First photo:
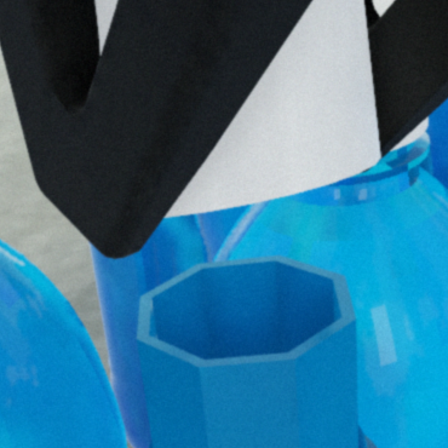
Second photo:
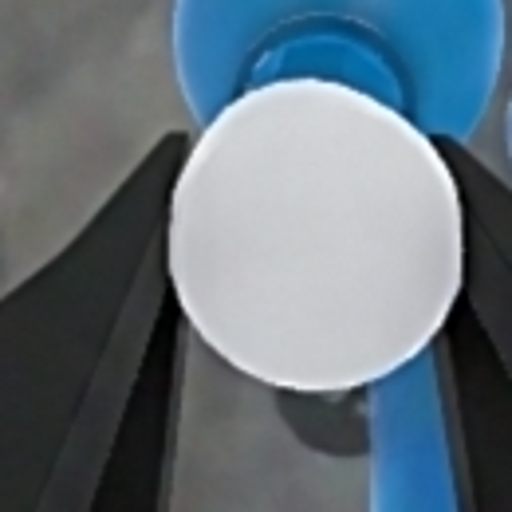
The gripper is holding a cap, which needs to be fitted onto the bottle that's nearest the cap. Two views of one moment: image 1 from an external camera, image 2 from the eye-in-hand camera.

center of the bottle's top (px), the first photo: (242, 306)
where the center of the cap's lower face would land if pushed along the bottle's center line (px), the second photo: (312, 156)
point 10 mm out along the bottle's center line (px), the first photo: (235, 227)
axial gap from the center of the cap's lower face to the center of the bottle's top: 1.53 cm

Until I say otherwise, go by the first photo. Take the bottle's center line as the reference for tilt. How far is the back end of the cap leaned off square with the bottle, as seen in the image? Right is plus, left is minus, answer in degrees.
-3.6°

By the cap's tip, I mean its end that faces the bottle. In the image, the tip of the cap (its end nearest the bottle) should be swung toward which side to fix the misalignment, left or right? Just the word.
left
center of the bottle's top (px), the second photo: (315, 157)

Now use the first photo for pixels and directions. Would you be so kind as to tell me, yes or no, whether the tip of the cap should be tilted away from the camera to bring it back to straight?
Yes

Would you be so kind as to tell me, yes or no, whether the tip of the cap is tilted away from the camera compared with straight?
No
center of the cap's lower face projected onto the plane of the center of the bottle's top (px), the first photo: (238, 307)
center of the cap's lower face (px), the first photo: (227, 183)
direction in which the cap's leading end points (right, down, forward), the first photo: [0.21, 0.93, 0.30]

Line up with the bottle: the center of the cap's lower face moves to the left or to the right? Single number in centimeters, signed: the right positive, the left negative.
+0.04

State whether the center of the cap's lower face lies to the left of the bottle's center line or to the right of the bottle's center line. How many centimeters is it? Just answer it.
left, 0.04 cm
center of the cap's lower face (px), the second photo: (305, 200)

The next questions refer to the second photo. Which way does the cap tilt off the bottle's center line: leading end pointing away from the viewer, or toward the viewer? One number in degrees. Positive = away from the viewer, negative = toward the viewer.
+14.4

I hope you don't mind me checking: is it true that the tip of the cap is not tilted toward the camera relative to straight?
Yes
